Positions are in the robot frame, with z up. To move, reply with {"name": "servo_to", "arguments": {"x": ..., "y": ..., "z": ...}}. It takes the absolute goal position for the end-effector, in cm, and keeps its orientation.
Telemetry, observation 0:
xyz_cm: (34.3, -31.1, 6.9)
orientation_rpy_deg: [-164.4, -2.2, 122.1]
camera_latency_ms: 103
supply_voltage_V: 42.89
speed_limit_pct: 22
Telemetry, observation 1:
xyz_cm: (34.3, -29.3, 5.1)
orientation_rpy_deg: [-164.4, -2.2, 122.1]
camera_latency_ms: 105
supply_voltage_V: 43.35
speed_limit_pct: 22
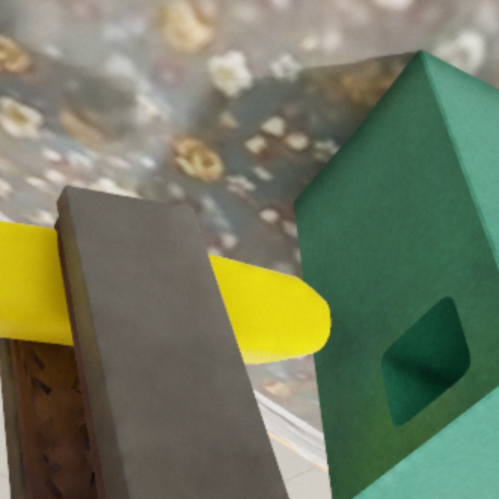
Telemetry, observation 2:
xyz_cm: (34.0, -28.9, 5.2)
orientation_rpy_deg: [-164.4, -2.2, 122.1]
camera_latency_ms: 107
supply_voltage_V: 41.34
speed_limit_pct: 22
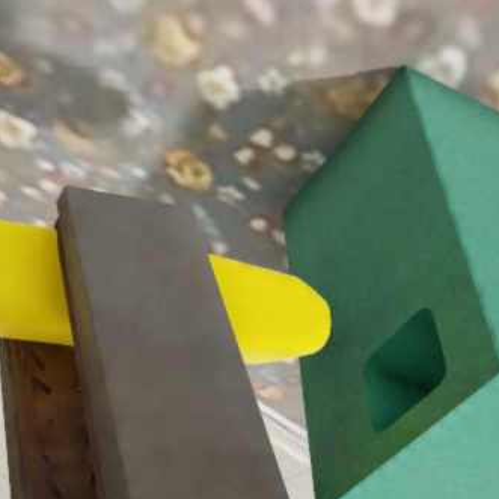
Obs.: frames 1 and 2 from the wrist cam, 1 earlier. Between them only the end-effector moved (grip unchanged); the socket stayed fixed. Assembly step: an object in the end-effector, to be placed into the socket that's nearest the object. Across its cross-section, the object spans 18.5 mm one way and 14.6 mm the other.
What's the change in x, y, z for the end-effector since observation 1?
(-0.3, 0.4, 0.1)
